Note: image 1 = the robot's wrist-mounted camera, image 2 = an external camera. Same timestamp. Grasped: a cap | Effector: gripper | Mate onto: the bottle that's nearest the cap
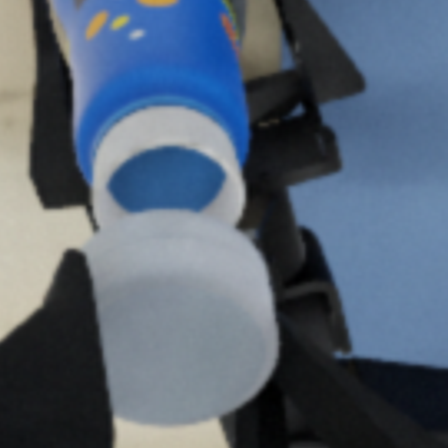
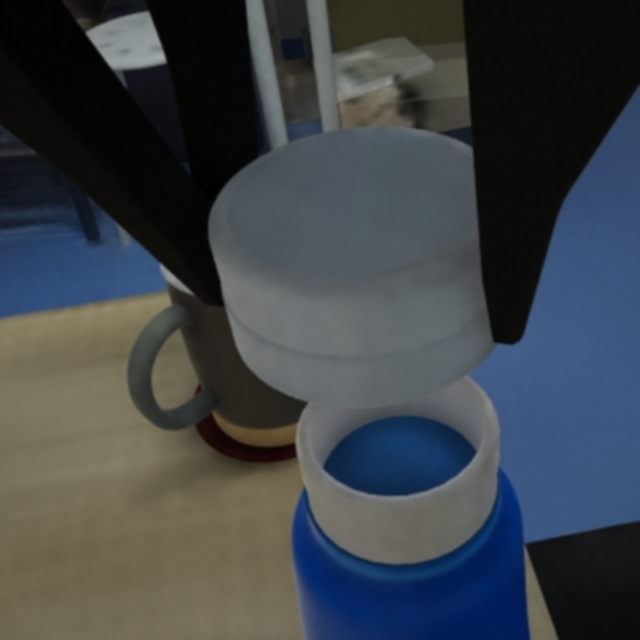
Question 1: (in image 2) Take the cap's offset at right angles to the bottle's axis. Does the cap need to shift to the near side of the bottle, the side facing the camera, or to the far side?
far
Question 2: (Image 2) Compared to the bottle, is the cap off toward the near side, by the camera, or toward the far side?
Toward the near side, 2 mm.
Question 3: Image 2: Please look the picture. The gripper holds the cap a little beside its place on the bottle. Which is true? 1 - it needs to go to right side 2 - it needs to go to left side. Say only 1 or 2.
1
